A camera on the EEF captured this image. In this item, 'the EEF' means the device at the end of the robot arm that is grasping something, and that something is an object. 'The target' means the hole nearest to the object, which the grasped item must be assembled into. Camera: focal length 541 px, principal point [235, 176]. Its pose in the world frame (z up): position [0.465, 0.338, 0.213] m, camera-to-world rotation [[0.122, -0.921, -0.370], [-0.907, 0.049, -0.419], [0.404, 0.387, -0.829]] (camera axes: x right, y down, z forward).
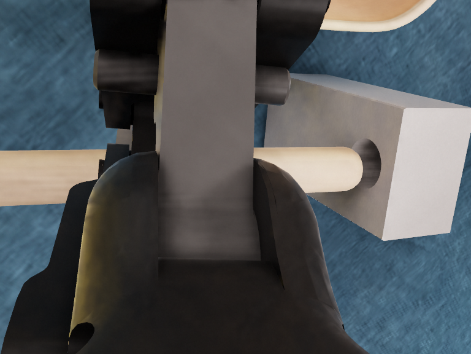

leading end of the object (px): [355, 168]
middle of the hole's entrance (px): [364, 163]
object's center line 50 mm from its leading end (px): [219, 172]
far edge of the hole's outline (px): [348, 164]
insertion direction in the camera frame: [0.91, -0.05, 0.42]
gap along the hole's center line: 0.3 cm
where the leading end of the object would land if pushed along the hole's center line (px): [363, 168]
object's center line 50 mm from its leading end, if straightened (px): [221, 175]
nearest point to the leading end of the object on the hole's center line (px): [356, 164]
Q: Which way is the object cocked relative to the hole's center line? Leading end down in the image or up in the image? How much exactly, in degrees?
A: down, 1.1°
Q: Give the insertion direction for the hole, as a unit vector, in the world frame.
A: [0.00, -1.00, 0.00]
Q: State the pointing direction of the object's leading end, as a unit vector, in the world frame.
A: [-0.01, -1.00, 0.04]
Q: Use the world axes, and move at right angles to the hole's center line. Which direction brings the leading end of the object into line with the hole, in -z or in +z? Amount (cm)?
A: 0.0 cm
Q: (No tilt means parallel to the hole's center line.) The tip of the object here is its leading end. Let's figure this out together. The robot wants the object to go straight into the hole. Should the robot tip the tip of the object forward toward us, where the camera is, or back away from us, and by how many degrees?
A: Back away from us, 1.8 degrees.
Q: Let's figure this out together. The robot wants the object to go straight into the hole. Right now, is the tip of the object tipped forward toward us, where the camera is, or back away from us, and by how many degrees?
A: Forward toward us, 1.8 degrees.
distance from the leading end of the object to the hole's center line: 0.2 cm
